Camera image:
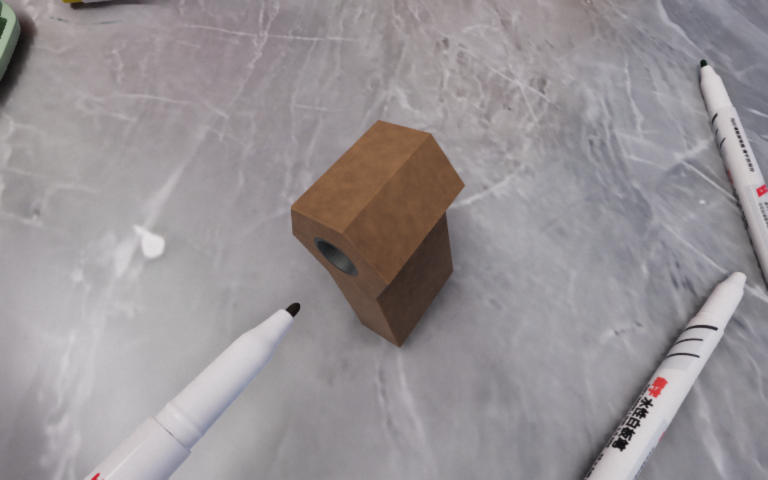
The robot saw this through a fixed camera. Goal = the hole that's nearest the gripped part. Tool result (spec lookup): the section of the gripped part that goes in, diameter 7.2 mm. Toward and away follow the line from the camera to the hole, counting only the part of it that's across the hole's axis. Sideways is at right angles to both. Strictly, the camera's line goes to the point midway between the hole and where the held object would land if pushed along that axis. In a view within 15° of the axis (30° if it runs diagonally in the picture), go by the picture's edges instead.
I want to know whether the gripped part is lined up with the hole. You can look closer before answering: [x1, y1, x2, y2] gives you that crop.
[180, 200, 400, 420]
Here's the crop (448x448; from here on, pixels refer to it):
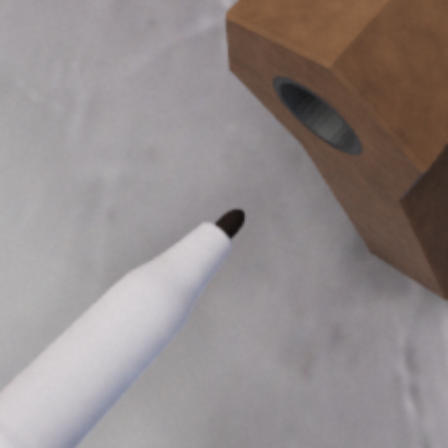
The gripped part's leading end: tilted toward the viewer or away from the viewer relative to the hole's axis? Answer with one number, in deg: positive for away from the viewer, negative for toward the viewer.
12
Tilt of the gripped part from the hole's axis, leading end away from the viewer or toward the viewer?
Away
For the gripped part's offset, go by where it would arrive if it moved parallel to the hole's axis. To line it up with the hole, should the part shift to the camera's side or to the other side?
the camera's side
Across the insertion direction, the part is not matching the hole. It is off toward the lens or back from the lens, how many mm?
Back from the lens, 2.7 mm.
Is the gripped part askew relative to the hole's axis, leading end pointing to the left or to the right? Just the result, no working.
Right
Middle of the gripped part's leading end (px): (242, 211)
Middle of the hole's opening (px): (316, 116)
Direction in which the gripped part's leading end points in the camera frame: [0.55, -0.60, 0.58]
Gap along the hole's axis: 13.1 mm
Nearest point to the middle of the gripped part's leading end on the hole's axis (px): (240, 204)
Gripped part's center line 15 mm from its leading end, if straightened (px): (146, 322)
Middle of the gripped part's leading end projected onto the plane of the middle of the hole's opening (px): (317, 125)
